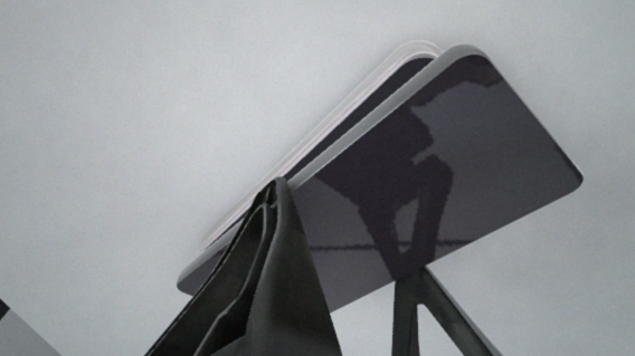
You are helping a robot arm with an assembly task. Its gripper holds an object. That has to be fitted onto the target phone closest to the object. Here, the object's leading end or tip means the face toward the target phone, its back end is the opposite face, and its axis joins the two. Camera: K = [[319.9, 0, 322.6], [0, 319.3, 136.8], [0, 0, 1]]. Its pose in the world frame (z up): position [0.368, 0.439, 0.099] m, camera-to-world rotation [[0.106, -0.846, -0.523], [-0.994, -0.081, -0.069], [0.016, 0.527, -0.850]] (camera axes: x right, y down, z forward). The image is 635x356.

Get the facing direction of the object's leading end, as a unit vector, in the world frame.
[0.09, -0.01, -1.00]
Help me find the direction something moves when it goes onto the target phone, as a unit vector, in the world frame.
[0.00, 0.00, -1.00]
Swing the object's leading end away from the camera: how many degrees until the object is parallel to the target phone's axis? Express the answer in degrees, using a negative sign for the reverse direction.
4.7
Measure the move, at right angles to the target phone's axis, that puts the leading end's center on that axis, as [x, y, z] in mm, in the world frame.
[0.2, -0.7, 0.0]
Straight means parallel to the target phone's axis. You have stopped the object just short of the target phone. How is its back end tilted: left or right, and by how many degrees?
Left, 1.6°
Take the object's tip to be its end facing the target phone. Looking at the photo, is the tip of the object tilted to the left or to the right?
To the right.
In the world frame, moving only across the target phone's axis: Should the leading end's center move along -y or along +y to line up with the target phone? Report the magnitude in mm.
-y, 0.7 mm
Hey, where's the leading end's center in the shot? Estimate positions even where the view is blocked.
[345, 227]
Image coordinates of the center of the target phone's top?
[345, 213]
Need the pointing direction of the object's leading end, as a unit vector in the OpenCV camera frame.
[0.00, -0.60, 0.80]
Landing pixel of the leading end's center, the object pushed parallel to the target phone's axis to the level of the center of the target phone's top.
[344, 213]
